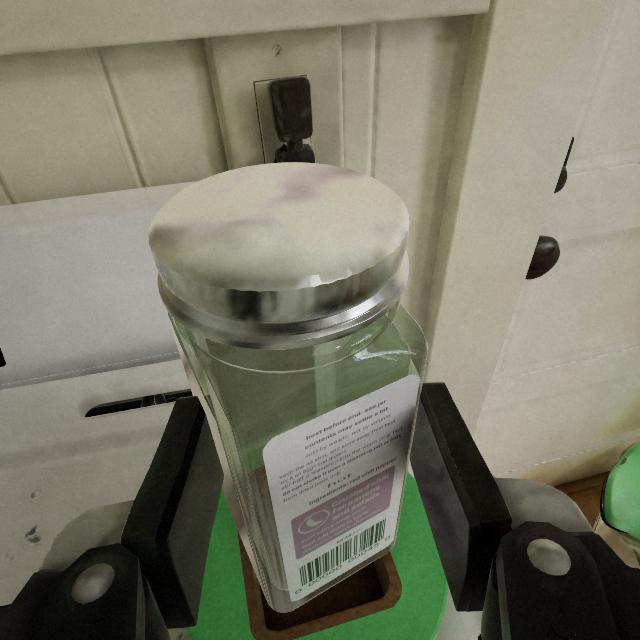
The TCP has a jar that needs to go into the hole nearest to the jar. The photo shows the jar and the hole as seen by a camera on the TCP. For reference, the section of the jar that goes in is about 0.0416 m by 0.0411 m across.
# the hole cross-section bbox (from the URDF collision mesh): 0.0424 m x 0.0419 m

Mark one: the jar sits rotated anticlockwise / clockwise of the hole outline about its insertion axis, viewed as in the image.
anticlockwise
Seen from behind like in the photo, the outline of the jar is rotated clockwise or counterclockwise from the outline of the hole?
counterclockwise
